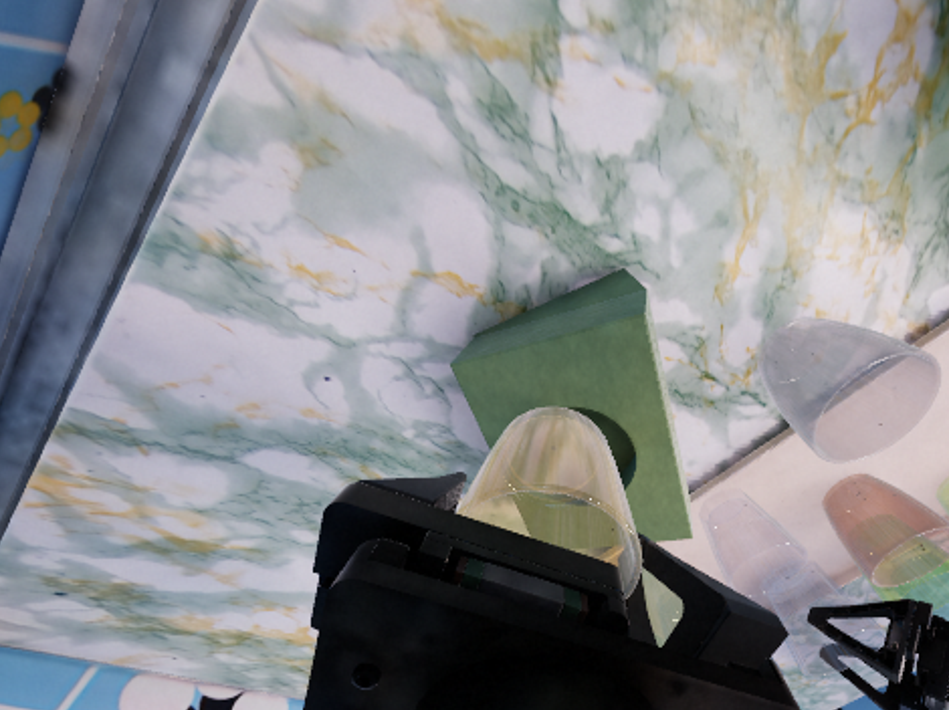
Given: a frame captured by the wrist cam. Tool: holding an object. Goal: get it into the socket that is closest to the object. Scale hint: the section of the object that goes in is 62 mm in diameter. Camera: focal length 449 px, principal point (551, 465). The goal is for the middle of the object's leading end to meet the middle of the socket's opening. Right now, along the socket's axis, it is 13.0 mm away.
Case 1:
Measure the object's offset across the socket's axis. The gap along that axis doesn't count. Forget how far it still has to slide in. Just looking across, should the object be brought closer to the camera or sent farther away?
farther away
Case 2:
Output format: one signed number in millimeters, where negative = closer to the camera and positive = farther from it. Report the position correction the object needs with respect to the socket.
9.9
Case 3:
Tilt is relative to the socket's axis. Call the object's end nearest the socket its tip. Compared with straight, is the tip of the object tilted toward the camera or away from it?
The tip is tilted 4° away from the camera.
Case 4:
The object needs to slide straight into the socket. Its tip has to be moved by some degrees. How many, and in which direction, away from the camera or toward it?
4 degrees, toward the camera.
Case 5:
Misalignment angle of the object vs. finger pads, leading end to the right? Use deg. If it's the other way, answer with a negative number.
-1
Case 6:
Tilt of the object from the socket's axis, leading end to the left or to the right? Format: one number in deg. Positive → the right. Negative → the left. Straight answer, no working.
-7
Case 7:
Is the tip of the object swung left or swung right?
It's swung left.
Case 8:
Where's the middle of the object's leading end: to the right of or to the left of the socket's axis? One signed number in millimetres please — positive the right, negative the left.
-12.4
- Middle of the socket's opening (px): (575, 460)
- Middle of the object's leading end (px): (553, 452)
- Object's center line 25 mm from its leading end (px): (550, 481)
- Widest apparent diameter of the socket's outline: 120 px
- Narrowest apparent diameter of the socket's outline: 97 px
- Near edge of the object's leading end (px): (565, 406)
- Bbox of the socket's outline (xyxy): [517, 407, 636, 505]
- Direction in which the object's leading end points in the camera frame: [0.06, -0.56, 0.82]
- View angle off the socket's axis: 36°
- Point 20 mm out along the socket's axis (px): (570, 482)
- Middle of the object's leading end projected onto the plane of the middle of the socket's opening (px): (558, 439)
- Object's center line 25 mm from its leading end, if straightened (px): (543, 482)
